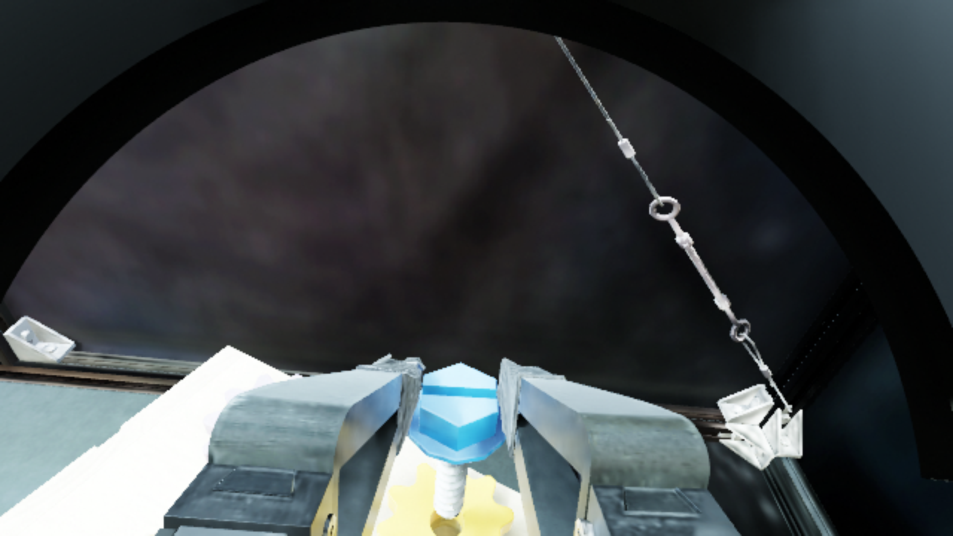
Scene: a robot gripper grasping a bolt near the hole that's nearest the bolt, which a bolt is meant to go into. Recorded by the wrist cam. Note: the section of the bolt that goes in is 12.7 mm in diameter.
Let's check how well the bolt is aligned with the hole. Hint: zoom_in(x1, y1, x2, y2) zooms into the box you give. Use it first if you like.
zoom_in(390, 366, 560, 536)
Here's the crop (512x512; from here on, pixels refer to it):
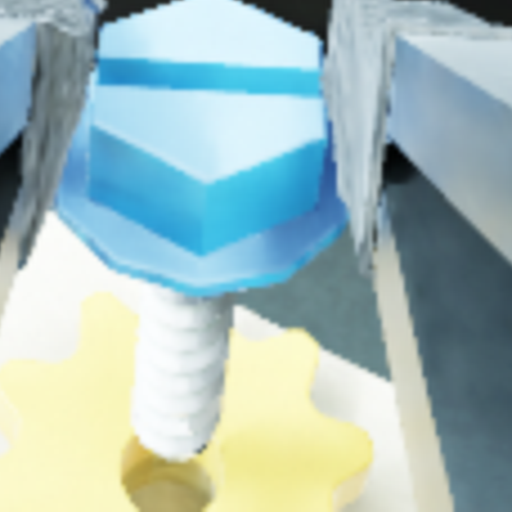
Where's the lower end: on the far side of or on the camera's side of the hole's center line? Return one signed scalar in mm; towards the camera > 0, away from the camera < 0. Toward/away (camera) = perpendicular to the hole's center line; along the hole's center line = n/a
0
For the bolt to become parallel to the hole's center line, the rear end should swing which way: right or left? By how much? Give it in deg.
2° right
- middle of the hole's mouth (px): (172, 467)
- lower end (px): (177, 417)
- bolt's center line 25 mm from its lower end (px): (190, 287)
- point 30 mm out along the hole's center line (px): (193, 343)
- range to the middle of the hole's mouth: 21.3 cm
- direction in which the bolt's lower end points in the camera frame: [-0.09, 0.86, 0.51]
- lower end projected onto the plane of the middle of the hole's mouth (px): (169, 466)
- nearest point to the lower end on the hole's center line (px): (180, 418)
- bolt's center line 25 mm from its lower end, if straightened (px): (195, 306)
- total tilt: 6°
